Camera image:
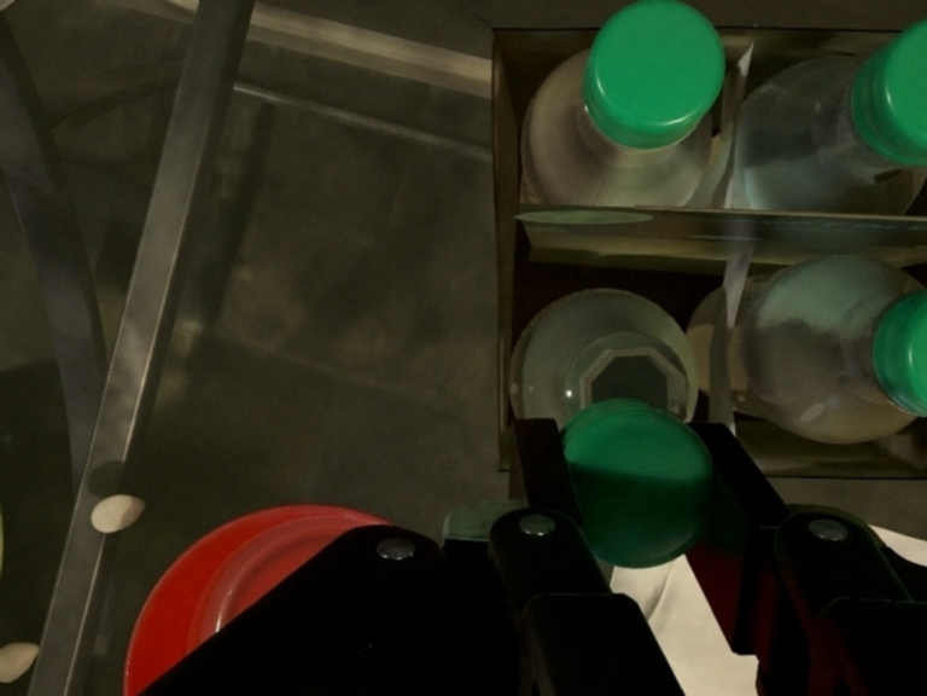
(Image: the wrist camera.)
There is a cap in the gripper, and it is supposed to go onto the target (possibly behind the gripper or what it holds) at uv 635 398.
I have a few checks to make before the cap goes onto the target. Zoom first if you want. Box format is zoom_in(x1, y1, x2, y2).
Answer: zoom_in(470, 250, 830, 610)
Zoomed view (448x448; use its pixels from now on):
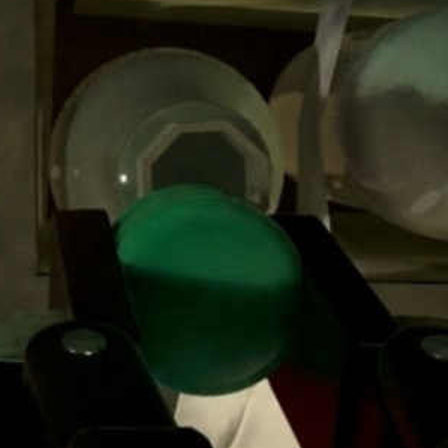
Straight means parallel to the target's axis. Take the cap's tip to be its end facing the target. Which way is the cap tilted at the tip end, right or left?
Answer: Left
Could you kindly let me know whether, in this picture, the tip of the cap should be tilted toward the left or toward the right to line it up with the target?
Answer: The tip should be tilted toward the right.
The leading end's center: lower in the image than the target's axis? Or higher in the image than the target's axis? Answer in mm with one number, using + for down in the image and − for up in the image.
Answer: 11
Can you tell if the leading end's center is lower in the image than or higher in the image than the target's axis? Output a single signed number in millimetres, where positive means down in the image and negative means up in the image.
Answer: 11
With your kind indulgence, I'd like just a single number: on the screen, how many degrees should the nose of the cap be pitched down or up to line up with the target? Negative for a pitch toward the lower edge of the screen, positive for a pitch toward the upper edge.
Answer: -3°
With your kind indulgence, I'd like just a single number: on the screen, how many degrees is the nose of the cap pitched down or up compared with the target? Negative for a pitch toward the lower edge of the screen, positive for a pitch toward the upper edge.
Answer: +3°
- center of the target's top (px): [205, 185]
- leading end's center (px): [187, 275]
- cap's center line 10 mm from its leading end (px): [201, 289]
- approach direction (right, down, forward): [0.05, -0.01, 1.00]
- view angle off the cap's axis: 15°
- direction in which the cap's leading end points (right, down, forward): [-0.01, -0.06, 1.00]
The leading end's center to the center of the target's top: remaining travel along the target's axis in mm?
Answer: Hard to tell from nearly end-on: roughly 5 to 25 mm. A look from the side would settle it.
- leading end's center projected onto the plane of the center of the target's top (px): [174, 259]
